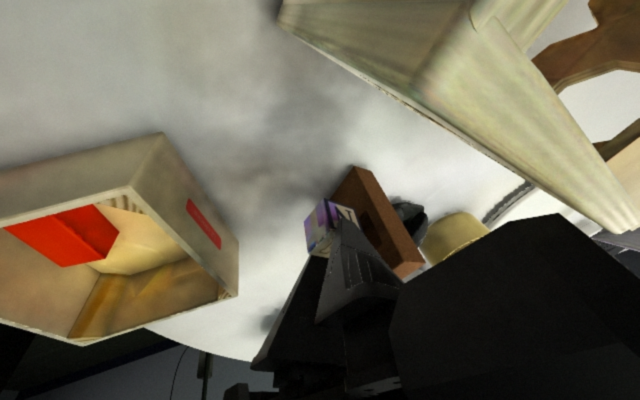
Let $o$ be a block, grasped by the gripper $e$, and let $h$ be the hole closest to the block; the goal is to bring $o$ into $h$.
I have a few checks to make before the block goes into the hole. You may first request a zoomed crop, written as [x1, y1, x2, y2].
[280, 160, 410, 290]
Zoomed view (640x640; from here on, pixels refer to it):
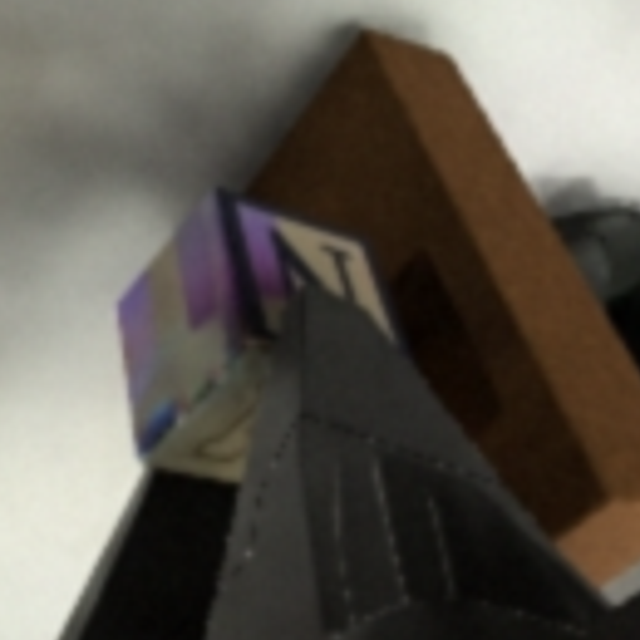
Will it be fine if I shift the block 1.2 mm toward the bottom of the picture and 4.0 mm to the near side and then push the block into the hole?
No. That move goes the wrong way. Tilt the block's tail end 6° toward the bottom of the picture, pivoting on its leading end. Move the block 1.2 mm toward the bottom of the picture and 4.0 mm to the far side. Then slide it straight in.
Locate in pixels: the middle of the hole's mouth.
(401, 382)
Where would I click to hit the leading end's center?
(338, 366)
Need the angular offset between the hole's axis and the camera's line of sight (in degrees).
49
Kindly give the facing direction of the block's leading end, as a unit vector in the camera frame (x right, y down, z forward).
[0.84, 0.28, 0.47]
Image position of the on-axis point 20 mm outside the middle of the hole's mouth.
(302, 369)
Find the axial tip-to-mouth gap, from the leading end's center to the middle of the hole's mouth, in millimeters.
16.2
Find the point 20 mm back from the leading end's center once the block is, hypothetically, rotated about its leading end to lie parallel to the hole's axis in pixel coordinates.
(229, 351)
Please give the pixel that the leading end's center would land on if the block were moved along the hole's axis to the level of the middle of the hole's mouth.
(418, 376)
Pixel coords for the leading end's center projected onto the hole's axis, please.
(322, 371)
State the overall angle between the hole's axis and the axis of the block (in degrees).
6
